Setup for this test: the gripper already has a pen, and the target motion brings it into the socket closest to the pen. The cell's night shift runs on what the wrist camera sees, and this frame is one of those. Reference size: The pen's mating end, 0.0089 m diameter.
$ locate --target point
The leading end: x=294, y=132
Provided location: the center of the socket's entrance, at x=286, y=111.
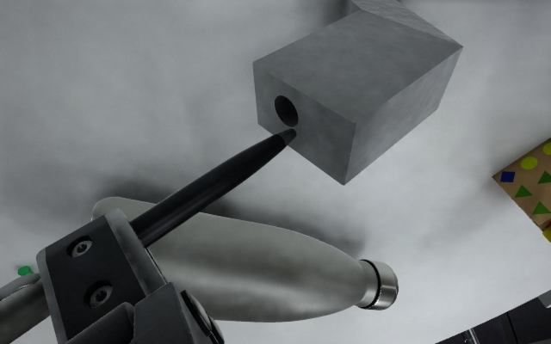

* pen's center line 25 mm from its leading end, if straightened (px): x=238, y=168
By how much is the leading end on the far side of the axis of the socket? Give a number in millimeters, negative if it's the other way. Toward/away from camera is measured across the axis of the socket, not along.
-0.6
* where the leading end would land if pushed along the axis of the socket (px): x=298, y=129
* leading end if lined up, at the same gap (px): x=282, y=114
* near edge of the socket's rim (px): x=294, y=105
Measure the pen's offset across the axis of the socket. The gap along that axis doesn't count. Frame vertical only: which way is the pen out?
Toward the bottom
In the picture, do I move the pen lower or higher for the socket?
Move it higher in the picture.
